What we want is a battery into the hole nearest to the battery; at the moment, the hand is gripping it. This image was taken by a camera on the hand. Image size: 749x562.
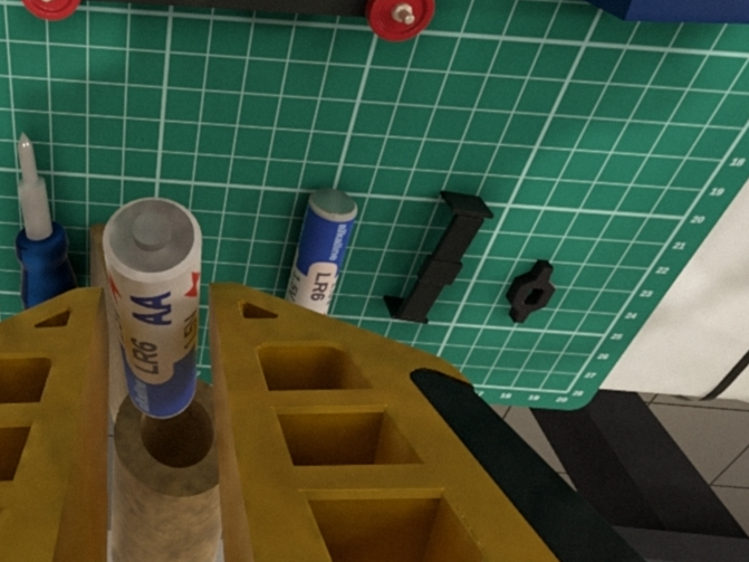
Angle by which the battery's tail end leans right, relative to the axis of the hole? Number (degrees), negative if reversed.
-3
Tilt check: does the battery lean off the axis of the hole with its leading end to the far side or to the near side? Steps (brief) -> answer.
If it were straight, the battery would be seen about 34° from end-on
It's seen about 20° from end-on
Its tail end leans 34 - 20 = 14° to the near side, so its leading end points to the far side
So: Far side
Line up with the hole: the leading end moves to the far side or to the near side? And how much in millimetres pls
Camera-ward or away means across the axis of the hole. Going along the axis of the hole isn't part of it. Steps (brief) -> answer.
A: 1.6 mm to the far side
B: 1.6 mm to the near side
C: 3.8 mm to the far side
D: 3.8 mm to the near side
Leading end at [161, 383], hole at [176, 428]
Gap along the axis ≈ 16.2 mm
Pushed straight in, it lands at [157, 433]
Its miss has a component of 7.6 px to the near side
Scale that way ≈ 4.89 px/mm
Offset = 7.6 / 4.89 = 1.6 mm
So: A
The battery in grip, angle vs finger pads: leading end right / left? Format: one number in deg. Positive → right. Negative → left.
0
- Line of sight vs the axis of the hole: 31 degrees
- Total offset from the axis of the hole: 4.1 mm
